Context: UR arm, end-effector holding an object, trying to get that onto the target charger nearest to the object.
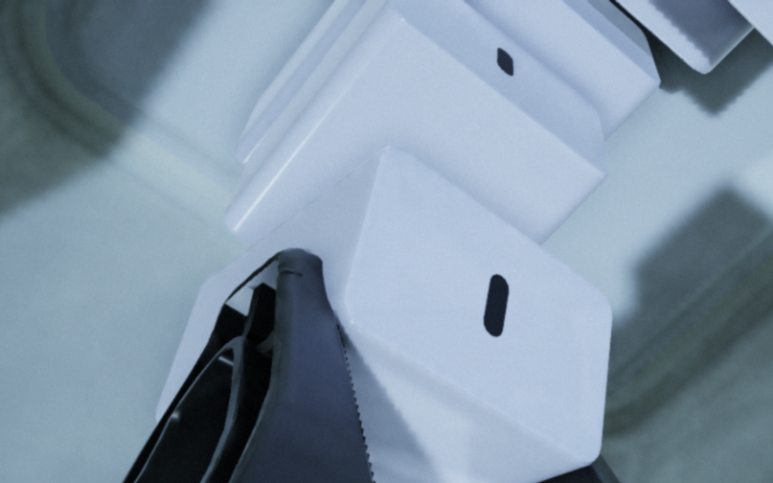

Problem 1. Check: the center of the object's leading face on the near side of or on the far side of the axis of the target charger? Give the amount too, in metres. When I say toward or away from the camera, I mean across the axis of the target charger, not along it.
far side, 0.0045 m
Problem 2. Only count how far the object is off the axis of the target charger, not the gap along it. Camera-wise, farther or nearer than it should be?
Farther
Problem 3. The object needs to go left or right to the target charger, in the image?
Left
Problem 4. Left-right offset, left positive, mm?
-0.6 mm
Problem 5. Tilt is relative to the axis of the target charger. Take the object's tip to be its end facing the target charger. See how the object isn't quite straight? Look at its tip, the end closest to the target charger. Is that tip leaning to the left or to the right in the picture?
Right
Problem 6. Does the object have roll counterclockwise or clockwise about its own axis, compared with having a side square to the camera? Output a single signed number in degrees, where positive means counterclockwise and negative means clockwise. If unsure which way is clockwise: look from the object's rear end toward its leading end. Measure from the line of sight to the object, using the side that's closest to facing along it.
-31
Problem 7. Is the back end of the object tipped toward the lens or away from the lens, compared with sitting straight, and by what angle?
Away from the lens, 22°
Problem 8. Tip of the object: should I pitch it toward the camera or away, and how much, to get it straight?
Away, 22°
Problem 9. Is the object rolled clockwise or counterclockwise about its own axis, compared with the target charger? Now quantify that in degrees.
clockwise, 5°
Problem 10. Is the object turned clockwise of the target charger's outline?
Yes.
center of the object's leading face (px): (404, 282)
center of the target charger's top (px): (411, 204)
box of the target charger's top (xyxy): [221, 8, 609, 364]
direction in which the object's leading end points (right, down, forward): [0.15, -0.81, 0.57]
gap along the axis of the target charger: 0.0141 m
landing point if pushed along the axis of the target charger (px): (411, 231)
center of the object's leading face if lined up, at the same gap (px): (403, 254)
